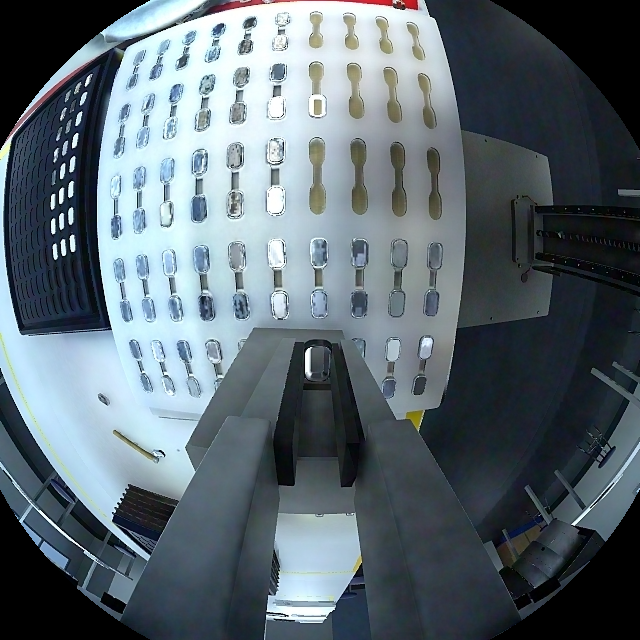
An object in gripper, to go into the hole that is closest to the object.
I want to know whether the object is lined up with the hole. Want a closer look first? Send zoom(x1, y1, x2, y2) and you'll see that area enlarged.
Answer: zoom(270, 330, 370, 430)
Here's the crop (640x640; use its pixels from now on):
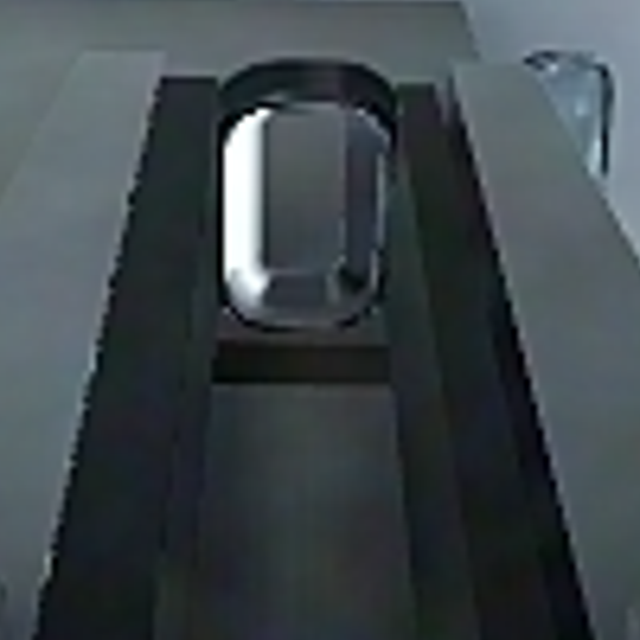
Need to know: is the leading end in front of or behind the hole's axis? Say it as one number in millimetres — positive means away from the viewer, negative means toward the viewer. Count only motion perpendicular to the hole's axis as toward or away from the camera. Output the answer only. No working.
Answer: 2.2
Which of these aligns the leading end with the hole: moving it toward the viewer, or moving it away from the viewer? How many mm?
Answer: Toward, 2.2 mm
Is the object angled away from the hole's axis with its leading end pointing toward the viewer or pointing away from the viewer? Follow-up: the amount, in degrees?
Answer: Away, 11°
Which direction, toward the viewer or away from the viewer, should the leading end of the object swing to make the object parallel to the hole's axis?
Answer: Toward
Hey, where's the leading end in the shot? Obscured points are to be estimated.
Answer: [299, 322]
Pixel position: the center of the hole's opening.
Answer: [295, 364]
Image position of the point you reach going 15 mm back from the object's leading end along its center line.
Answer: [307, 87]
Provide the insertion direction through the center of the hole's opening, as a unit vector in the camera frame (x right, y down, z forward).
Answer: [-0.04, 0.95, 0.31]
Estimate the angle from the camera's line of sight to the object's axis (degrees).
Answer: 47°
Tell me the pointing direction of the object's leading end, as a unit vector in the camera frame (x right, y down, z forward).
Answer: [-0.03, 0.88, 0.48]
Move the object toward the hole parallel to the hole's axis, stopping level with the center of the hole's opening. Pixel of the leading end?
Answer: [298, 341]
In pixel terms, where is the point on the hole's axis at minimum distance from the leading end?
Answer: [296, 345]
